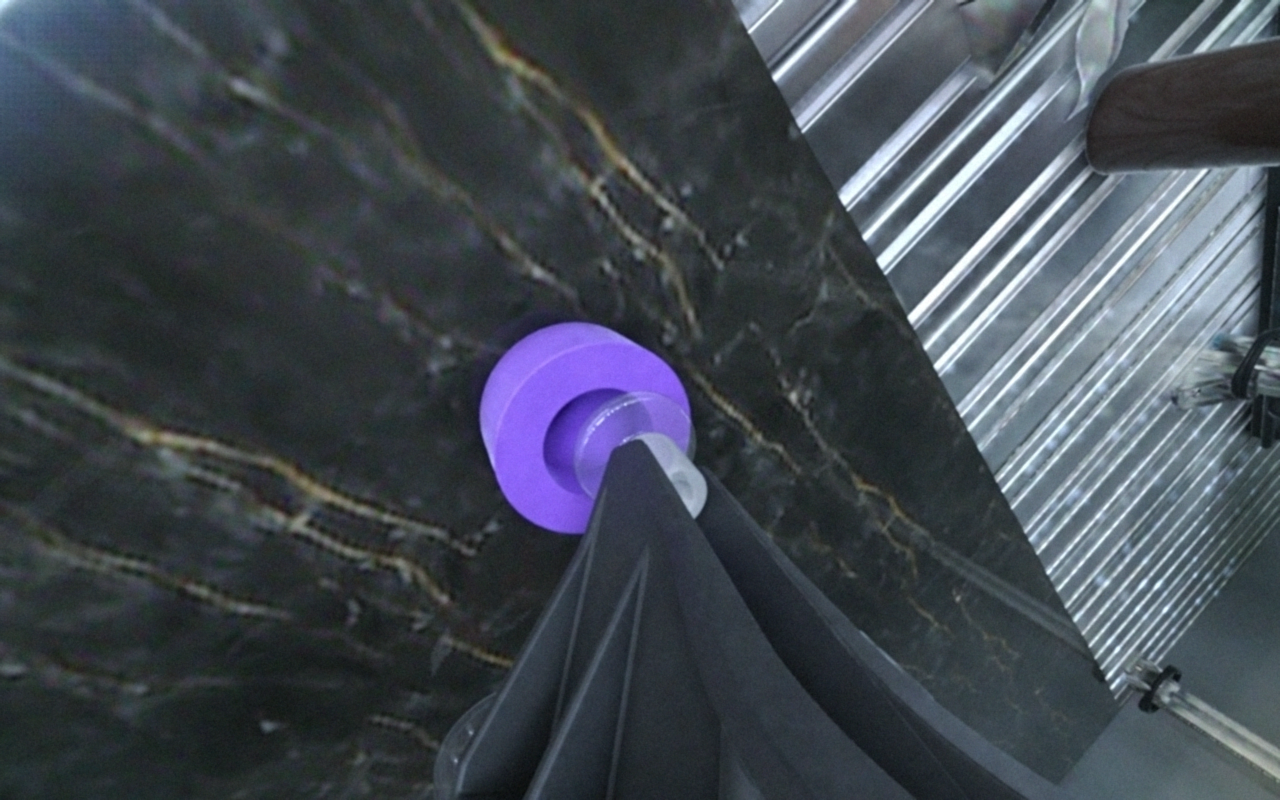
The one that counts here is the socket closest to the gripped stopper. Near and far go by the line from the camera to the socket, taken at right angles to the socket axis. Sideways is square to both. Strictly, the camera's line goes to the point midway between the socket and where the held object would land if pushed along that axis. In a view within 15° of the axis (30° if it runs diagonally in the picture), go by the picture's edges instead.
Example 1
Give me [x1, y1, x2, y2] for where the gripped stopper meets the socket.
[450, 230, 740, 520]
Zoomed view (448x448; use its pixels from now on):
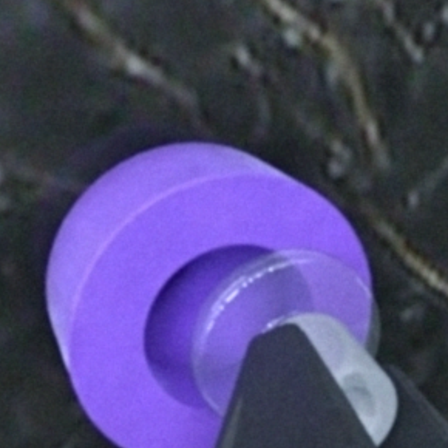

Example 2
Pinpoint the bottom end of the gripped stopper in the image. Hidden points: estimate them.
(281, 336)

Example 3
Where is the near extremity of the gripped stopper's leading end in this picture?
(224, 272)

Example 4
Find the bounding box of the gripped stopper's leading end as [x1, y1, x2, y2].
[187, 245, 369, 421]

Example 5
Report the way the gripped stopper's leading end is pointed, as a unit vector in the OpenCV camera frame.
[-0.36, -0.35, 0.86]

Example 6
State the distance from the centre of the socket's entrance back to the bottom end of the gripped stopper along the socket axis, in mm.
17

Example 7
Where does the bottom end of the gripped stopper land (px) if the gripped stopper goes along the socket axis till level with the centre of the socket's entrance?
(251, 305)

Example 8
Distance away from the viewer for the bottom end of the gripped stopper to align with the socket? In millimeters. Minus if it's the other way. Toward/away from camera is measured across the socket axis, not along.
+1

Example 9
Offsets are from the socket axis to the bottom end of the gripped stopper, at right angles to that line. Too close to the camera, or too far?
Too close.

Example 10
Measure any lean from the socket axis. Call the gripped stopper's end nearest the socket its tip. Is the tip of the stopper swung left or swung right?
It's swung right.

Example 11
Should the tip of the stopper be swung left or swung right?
It should be swung left.

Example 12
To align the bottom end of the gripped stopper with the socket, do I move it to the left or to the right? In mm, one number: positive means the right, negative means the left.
-6

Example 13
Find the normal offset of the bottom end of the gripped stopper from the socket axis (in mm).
7
